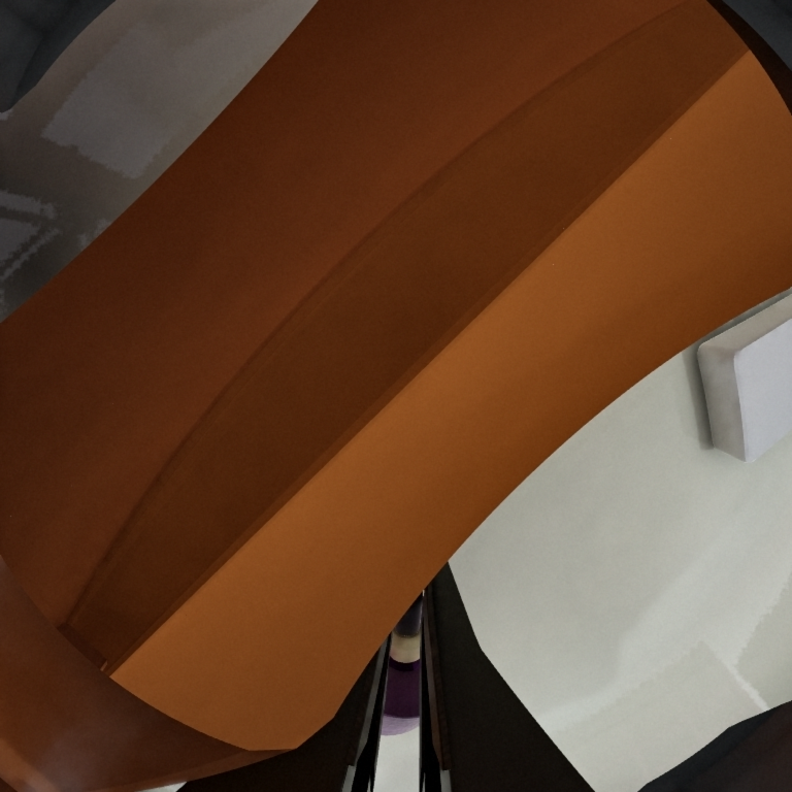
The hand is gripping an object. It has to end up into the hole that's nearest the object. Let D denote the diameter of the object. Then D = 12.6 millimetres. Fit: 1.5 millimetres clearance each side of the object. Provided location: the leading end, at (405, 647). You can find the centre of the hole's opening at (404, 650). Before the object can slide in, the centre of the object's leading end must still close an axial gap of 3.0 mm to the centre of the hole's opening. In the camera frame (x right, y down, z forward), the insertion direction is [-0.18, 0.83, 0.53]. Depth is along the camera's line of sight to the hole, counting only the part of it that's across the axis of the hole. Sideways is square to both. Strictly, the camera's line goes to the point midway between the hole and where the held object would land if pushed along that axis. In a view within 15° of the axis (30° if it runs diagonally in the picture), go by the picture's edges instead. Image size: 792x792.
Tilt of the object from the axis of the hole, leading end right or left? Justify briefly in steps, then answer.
Leading end at (405, 647)
20 mm back along its center line: (407, 619)
If it were straight, that would be at (420, 624)
The difference has a component of 13.4 px left
At about 3.42 px/mm, that's 13.4 / 3.42 = 3.9 mm
Its rear end leans asin(3.9 / 20) = 11° that way, so its leading end points right
Final answer: right

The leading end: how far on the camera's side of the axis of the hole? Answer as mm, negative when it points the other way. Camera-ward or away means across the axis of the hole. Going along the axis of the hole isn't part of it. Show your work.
Leading end at (405, 647), hole at (404, 650)
Gap along the axis ≈ 3.0 mm
Pushed straight in, it lands at (404, 650)
Its miss has a component of 0.4 px towards the camera
Scale that way ≈ 2.63 px/mm
Offset = 0.4 / 2.63 = 0.2 mm
Final answer: 0.2

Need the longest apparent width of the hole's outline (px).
47 px

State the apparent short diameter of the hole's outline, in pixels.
41 px

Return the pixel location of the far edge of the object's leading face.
(414, 633)

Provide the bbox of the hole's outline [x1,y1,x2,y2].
[380, 630, 427, 671]

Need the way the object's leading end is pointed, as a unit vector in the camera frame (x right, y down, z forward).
[-0.01, 0.89, 0.46]

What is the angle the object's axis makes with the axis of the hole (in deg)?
11°
